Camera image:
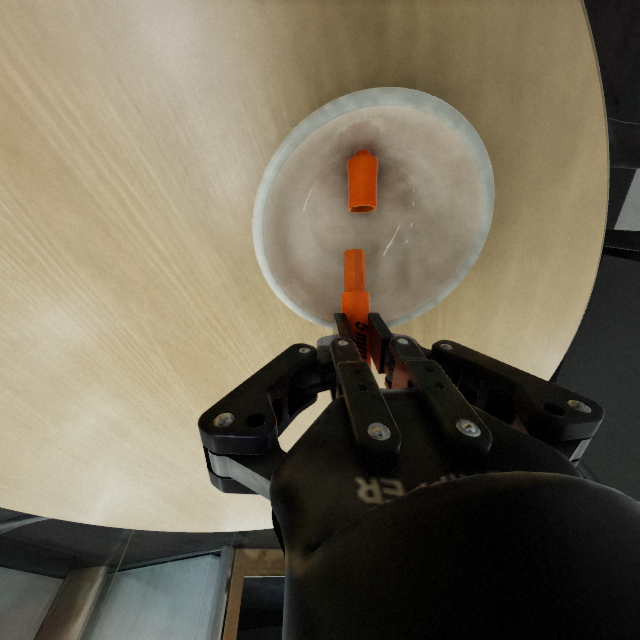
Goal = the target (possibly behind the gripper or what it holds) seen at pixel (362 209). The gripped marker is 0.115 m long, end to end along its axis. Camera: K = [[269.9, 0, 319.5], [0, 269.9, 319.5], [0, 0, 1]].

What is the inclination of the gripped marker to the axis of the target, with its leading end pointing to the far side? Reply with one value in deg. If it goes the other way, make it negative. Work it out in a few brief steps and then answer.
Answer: If it were straight, the gripped marker would be seen about 83° from end-on
It's seen about 72° from end-on
Its tail end leans 83 - 72 = 11° to the near side, so its leading end points to the far side
Final answer: 11

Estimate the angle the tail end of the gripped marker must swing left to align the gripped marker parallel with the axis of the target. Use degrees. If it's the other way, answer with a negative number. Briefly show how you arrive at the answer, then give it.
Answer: Leading end at (353, 252)
50 mm back along its center line: (355, 329)
If it were straight, that would be at (354, 328)
The difference has a component of 1.8 px right
At about 1.55 px/mm, that's 1.8 / 1.55 = 1.2 mm
Its tail end leans asin(1.2 / 50) = 1° that way, so its leading end points left
Final answer: 1

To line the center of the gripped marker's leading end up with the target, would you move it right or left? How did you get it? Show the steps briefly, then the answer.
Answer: Leading end at (353, 252), target at (362, 209)
Gap along the axis ≈ 25.7 mm
Pushed straight in, it lands at (353, 210)
Its miss has a component of 8.6 px left
Scale that way ≈ 1.61 px/mm
Offset = 8.6 / 1.61 = 5.3 mm
Final answer: Right

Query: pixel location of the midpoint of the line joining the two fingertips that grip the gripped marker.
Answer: (355, 327)

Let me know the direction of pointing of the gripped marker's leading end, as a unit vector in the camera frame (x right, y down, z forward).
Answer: [-0.01, -1.00, 0.07]

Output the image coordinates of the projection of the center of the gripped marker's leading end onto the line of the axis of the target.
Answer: (362, 251)

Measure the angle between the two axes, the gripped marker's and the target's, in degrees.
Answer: 11
